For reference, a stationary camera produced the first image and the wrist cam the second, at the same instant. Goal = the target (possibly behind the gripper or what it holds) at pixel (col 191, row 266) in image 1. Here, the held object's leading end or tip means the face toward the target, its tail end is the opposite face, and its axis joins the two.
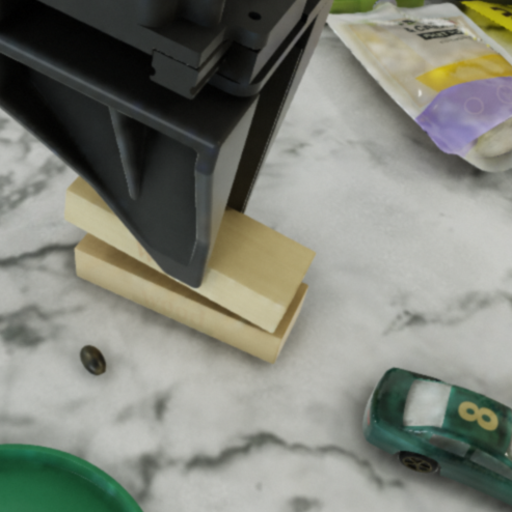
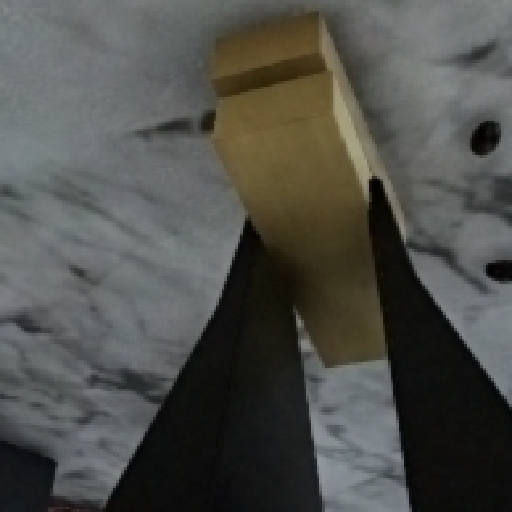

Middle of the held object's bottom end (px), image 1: [184, 249]
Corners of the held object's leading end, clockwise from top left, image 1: [105, 172], [302, 278], [272, 334], [63, 219]
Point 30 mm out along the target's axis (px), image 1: [198, 201]
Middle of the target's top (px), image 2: [319, 177]
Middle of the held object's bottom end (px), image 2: [328, 209]
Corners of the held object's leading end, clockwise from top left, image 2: [218, 97], [332, 68], [419, 303], [324, 320]
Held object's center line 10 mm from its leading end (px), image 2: [328, 241]
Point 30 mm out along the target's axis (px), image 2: [321, 287]
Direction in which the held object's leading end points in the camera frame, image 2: [0.07, -0.54, 0.84]
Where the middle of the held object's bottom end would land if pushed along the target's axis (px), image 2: [327, 182]
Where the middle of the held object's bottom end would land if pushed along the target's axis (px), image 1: [183, 265]
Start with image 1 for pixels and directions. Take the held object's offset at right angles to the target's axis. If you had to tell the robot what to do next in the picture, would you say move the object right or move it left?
I'd say move it right.
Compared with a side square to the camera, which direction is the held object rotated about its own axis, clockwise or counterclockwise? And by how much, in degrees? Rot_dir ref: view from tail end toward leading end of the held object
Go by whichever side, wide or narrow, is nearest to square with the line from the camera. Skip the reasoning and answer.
Clockwise, 14.2°
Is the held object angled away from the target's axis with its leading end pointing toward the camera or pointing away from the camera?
Away
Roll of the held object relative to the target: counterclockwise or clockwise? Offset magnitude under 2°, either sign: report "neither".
neither
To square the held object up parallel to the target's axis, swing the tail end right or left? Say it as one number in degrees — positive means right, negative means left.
-7.1
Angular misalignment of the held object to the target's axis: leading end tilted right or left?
Left
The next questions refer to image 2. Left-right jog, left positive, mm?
1.9 mm
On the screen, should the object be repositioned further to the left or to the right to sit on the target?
It should be repositioned further to the left.
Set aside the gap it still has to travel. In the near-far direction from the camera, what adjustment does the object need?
Move it nearer the camera.
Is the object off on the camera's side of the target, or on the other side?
the other side
